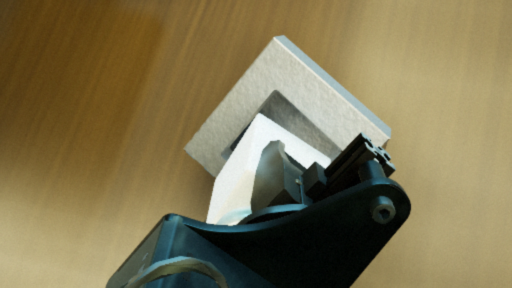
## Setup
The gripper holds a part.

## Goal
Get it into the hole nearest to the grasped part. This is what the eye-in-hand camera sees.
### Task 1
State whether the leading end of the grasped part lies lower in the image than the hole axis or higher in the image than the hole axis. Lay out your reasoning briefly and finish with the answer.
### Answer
Leading end at [272, 170], hole at [280, 153]
Gap along the axis ≈ 4.6 mm
Pushed straight in, it lands at [274, 167]
Its miss has a component of 14.7 px down in the image
Scale that way ≈ 2.38 px/mm
Offset = 14.7 / 2.38 = 6.2 mm
Answer: Lower

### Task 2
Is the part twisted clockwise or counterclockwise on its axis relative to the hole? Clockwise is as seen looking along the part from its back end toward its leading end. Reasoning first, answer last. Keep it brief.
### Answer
Across its leading end, its midline runs from [235, 148] to [308, 192]
Matched to the hole, that would run from [238, 143] to [305, 196]
So it's rolled about 7° counterclockwise
Answer: Counterclockwise

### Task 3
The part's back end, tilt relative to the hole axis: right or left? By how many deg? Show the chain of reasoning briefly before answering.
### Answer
Leading end at [272, 170]
10 mm back along its center line: [270, 179]
If it were straight, that would be at [266, 176]
The difference has a component of 4.0 px right
At about 2.53 px/mm, that's 4.0 / 2.53 = 1.6 mm
Its back end leans asin(1.6 / 10) = 9° that way, so its leading end points left
Answer: Right, 9 deg
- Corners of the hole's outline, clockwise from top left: [275, 88], [345, 150], [284, 215], [218, 156]
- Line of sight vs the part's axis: 20 deg
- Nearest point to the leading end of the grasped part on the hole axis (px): [277, 155]
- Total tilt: 11 deg
